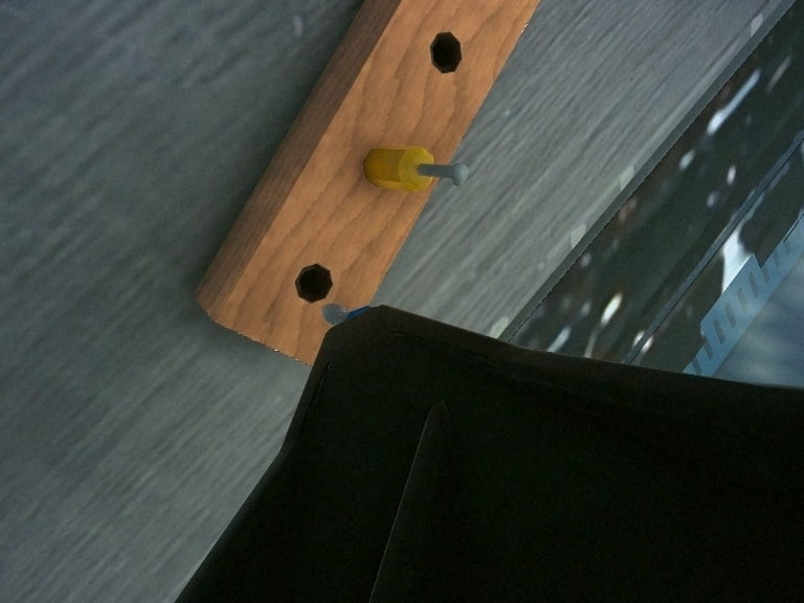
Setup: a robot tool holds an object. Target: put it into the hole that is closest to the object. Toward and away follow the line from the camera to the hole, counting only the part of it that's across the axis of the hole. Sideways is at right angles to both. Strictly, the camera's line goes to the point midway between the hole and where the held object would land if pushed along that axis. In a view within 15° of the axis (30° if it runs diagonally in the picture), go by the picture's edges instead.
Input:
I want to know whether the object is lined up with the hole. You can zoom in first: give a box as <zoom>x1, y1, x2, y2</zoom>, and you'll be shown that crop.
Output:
<zoom>240, 220, 360, 340</zoom>
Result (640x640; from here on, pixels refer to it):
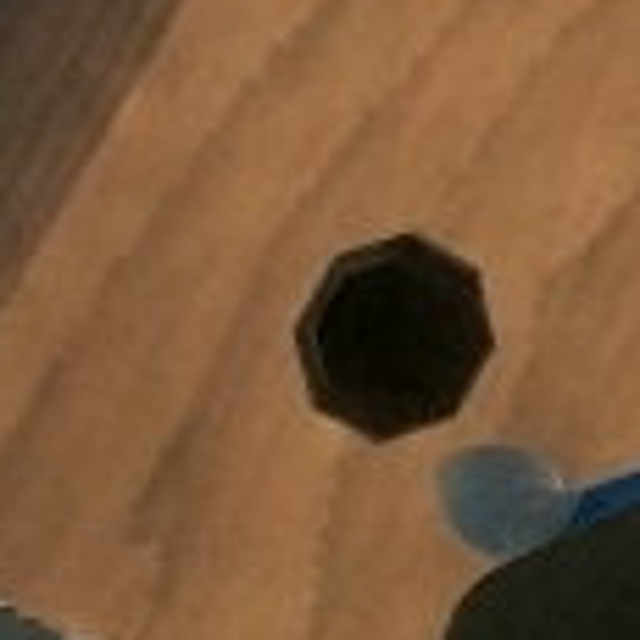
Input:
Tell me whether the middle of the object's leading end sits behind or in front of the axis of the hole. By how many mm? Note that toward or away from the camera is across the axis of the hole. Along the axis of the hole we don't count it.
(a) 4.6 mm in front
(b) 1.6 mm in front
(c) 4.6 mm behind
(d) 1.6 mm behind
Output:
b
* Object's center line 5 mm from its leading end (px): x=505, y=502
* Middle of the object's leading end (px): x=451, y=470
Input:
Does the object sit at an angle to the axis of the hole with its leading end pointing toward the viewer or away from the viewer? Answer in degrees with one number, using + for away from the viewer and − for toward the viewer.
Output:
-1
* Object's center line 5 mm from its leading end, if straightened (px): x=503, y=502
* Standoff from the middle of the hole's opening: 13.9 mm
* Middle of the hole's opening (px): x=395, y=338
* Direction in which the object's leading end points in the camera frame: [-0.53, -0.23, 0.82]
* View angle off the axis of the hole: 25°
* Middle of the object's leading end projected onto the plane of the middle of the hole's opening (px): x=325, y=392
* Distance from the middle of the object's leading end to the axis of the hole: 3.9 mm
